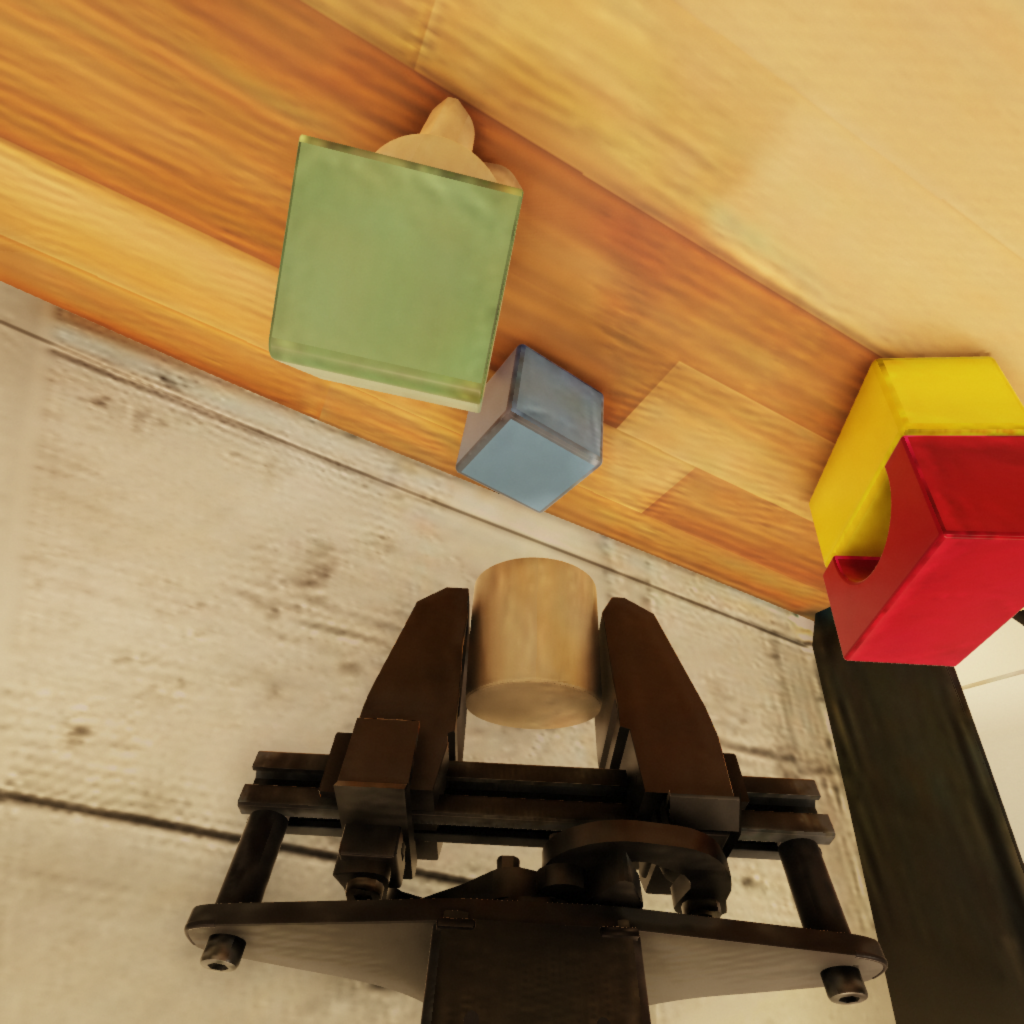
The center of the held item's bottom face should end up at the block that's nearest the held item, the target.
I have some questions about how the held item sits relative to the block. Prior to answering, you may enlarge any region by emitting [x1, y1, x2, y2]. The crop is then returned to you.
[410, 370, 840, 800]
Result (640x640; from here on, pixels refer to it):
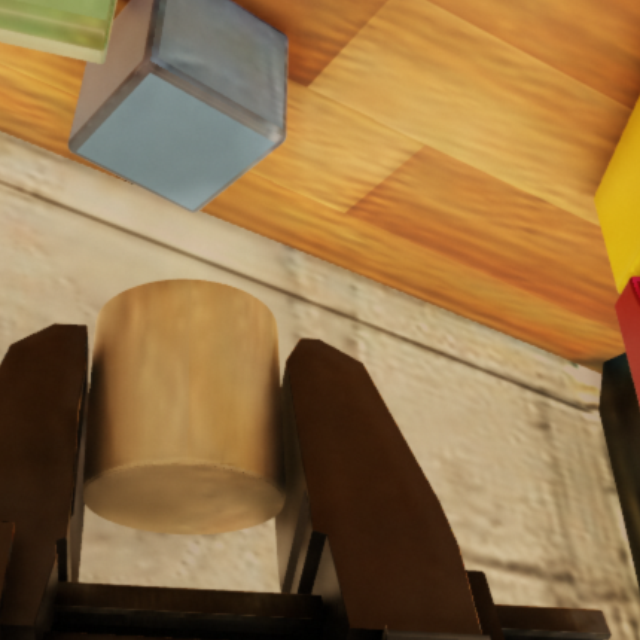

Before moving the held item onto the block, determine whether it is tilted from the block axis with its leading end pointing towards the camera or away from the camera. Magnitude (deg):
Towards, 0.2 degrees

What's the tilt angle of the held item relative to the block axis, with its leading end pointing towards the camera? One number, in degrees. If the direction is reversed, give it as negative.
0.2

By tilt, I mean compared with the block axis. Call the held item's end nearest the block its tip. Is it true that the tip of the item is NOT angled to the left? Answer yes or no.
no

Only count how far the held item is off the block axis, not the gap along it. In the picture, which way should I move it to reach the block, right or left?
left

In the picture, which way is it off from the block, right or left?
right

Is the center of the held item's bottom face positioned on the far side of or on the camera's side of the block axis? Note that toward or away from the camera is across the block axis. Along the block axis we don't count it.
Far side
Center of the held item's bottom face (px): (186, 326)
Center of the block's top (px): (173, 147)
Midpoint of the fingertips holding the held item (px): (184, 375)
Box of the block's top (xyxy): [64, 61, 289, 217]
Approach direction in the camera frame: [0.11, -0.78, 0.61]
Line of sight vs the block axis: 47.8 degrees
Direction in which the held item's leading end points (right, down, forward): [0.04, -0.79, 0.61]
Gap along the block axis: 34.1 mm
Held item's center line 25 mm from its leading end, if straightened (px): (171, 475)
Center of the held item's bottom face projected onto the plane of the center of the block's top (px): (201, 168)
